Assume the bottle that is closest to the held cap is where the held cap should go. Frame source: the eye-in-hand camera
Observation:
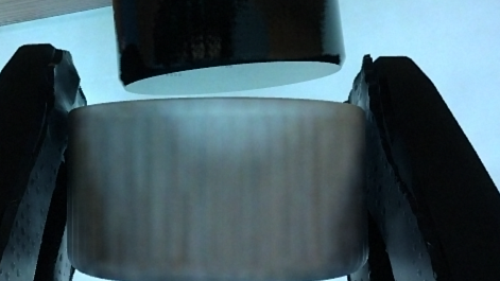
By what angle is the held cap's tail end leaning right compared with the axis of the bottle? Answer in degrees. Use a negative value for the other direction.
-5
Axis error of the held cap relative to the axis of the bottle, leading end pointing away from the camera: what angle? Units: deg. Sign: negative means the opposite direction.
1
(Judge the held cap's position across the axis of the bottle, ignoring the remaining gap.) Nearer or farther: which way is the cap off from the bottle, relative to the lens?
Nearer
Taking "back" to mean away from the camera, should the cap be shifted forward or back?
back
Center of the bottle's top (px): [232, 80]
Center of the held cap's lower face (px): [214, 113]
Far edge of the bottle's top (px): [231, 92]
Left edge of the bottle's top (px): [119, 91]
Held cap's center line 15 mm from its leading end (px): [216, 261]
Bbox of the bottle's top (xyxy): [118, 60, 346, 96]
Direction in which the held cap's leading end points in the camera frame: [-0.01, -0.99, 0.17]
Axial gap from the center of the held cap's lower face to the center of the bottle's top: 3.8 mm
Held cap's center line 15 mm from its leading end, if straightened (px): [228, 260]
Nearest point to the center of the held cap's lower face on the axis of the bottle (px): [235, 114]
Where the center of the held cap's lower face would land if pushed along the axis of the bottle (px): [211, 77]
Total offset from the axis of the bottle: 4.9 mm
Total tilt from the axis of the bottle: 5 deg
